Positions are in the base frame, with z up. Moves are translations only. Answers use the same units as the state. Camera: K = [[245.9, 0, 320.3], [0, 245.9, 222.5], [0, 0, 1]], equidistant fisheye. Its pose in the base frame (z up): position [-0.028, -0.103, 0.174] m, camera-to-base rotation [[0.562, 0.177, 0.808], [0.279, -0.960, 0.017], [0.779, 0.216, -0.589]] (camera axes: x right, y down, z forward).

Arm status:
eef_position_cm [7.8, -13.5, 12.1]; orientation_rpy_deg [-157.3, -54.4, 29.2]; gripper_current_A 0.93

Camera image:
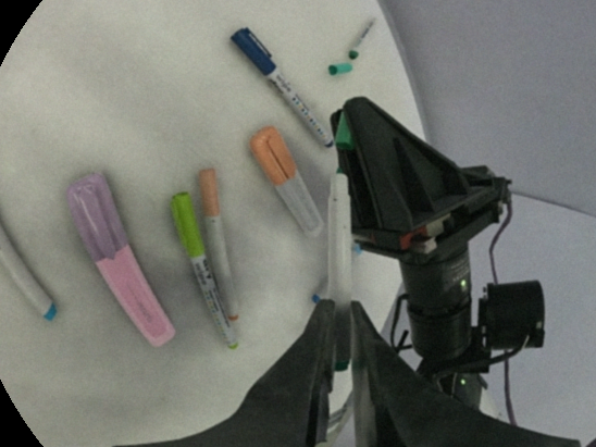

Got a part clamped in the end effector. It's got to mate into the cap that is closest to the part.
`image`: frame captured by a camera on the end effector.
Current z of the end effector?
12.1 cm
